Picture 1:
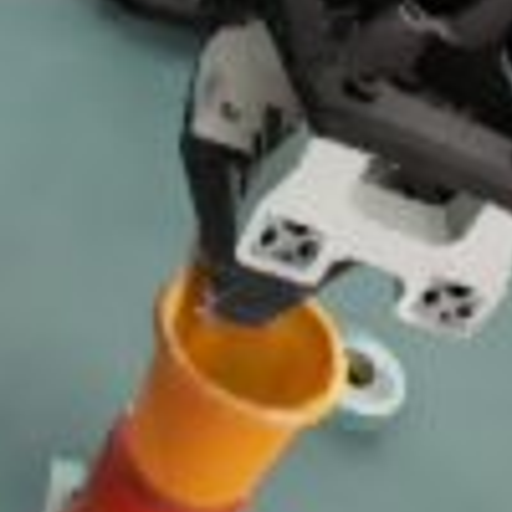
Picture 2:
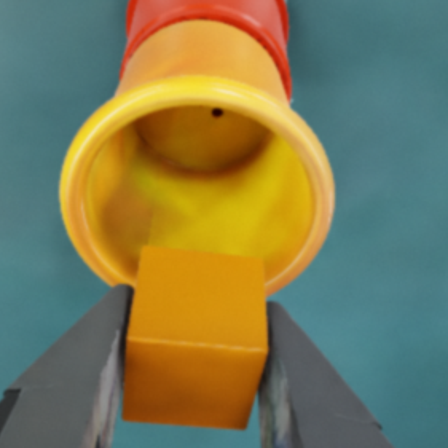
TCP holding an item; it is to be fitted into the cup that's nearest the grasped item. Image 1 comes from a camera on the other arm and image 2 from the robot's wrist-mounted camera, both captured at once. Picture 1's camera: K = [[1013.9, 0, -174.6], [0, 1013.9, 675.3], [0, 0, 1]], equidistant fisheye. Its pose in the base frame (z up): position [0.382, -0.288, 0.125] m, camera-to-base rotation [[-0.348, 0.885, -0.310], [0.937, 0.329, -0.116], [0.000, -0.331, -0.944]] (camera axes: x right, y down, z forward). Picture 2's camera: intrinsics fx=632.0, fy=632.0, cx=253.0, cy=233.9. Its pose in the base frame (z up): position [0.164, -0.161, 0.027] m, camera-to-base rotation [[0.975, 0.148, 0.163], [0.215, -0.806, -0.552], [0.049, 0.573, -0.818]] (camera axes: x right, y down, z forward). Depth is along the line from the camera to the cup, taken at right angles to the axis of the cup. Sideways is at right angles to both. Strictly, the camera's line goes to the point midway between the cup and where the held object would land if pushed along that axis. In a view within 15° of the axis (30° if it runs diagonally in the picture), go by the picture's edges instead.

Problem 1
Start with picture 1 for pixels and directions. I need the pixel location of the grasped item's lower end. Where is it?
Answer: (225, 300)
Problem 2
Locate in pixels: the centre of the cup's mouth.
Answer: (254, 334)
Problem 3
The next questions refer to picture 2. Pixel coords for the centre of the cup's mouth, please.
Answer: (198, 215)
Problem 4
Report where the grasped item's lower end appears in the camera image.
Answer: (197, 293)
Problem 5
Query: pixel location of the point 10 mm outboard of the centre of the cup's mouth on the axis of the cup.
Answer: (197, 242)
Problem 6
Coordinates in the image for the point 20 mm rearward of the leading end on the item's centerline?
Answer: (192, 368)
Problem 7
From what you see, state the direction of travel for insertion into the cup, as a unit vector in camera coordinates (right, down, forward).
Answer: [-0.05, -0.57, 0.82]
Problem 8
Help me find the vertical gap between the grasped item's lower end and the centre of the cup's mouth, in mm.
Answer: 11.0 mm
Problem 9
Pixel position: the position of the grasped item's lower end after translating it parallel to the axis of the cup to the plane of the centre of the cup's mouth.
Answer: (198, 261)
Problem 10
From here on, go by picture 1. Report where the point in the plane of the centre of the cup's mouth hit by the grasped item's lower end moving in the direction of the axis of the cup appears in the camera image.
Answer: (213, 324)
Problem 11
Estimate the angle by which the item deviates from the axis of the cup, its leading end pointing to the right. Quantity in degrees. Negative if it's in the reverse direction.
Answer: +5
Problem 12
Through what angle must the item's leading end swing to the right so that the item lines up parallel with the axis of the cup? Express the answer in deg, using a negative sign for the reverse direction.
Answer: -5
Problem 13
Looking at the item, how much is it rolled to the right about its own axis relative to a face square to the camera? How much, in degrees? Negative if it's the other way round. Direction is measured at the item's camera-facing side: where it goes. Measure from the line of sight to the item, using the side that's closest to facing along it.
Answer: +9
